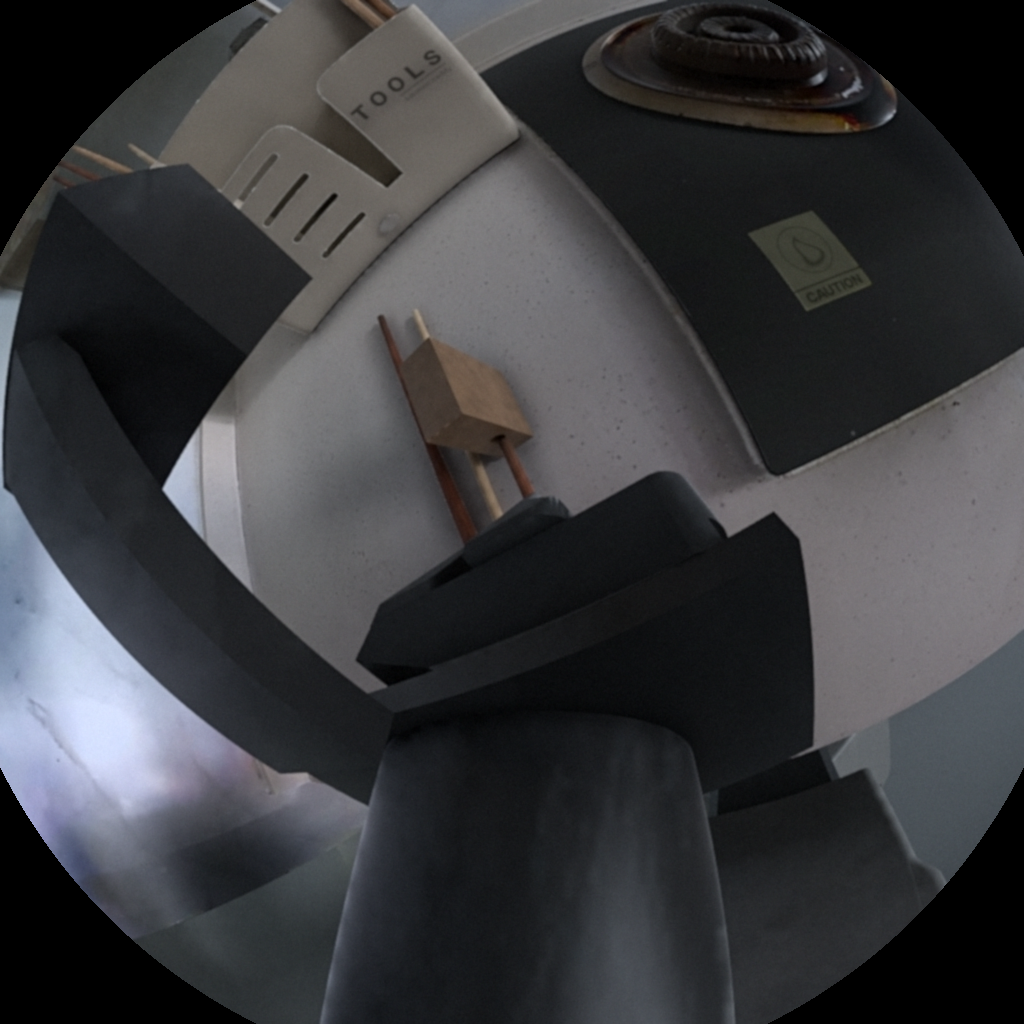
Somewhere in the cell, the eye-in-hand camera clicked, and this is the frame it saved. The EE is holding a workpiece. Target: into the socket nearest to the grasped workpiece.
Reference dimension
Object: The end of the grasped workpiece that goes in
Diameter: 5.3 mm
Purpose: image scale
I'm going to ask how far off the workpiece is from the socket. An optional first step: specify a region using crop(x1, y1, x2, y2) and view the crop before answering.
crop(470, 410, 570, 510)
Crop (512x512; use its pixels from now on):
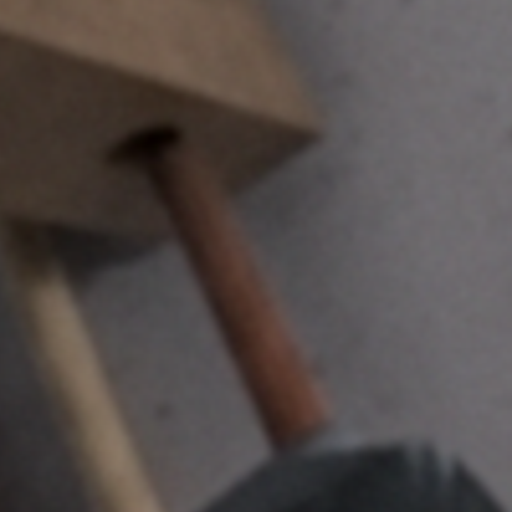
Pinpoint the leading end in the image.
[170, 156]
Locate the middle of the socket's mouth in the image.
[141, 150]
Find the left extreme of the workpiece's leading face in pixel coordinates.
[142, 169]
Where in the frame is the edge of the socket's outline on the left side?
[98, 170]
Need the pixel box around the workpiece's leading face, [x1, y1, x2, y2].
[142, 139, 198, 173]
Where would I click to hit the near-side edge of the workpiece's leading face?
[165, 145]
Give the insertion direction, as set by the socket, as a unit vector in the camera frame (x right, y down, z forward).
[-0.39, -0.89, 0.25]
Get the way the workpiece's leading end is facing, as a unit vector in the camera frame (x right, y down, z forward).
[-0.40, -0.89, 0.24]
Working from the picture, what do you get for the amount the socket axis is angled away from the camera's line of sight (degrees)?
65
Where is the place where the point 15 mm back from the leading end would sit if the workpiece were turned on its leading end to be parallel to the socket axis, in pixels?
[245, 318]
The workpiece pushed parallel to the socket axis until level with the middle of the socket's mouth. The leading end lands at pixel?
[166, 148]
